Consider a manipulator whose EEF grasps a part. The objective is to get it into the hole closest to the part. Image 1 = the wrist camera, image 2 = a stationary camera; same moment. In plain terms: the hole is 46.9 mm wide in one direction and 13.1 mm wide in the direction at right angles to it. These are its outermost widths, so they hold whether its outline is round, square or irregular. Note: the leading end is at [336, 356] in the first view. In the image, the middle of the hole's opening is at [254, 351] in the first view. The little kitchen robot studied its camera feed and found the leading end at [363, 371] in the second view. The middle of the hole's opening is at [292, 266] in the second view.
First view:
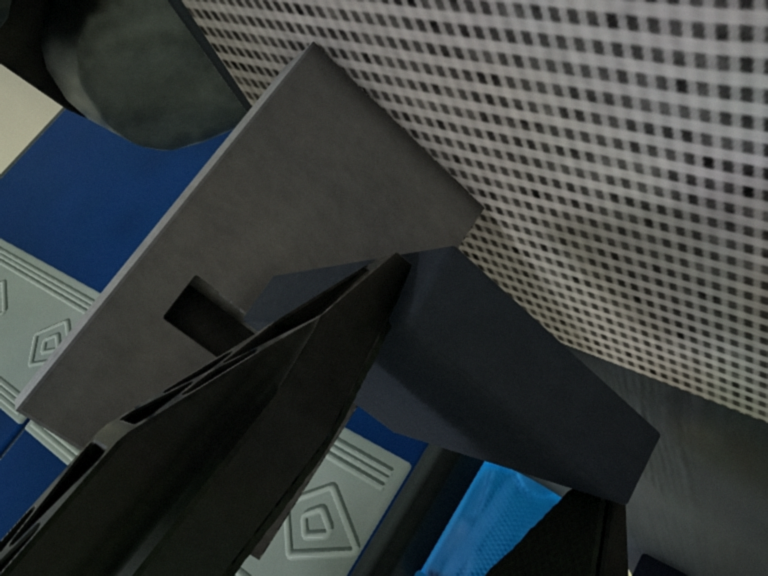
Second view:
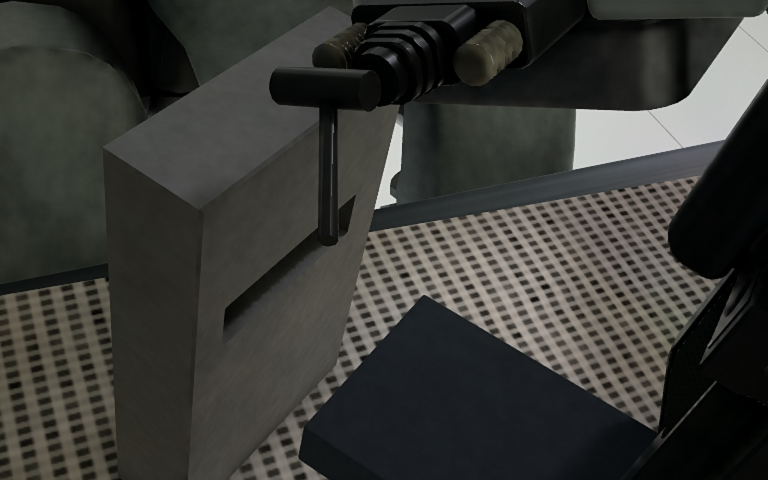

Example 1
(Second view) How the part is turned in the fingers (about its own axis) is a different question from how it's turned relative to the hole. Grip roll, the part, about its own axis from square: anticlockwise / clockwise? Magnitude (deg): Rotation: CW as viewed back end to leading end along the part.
anticlockwise, 6°
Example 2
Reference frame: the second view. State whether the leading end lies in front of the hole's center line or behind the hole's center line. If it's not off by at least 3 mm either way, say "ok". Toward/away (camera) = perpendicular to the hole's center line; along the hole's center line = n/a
ok
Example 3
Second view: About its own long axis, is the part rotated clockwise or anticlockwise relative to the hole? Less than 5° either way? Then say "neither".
neither
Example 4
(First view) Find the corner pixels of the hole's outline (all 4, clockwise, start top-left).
[195, 274], [337, 382], [309, 424], [162, 317]
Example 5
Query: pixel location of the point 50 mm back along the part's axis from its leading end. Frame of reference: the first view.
[456, 375]
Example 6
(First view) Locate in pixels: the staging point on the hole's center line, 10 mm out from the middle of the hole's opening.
[267, 353]
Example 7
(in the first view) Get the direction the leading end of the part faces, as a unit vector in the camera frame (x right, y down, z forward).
[-0.45, 0.02, 0.89]
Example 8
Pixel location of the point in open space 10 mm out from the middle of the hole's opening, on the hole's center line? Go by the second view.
[327, 289]
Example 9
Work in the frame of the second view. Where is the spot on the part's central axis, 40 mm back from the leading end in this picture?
[523, 477]
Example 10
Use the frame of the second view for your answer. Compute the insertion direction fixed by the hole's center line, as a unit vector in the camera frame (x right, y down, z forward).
[-0.82, -0.51, 0.28]
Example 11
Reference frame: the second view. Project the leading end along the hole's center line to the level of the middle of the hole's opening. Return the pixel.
[265, 305]
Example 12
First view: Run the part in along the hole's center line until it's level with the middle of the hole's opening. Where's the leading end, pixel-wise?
[294, 351]
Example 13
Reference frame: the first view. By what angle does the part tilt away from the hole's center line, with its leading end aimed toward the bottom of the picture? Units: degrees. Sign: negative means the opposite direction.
0
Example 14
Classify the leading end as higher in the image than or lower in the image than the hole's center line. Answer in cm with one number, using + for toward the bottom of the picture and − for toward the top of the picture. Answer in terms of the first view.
-0.2
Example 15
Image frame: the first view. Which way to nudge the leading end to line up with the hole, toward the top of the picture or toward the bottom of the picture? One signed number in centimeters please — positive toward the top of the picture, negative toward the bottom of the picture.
-0.2
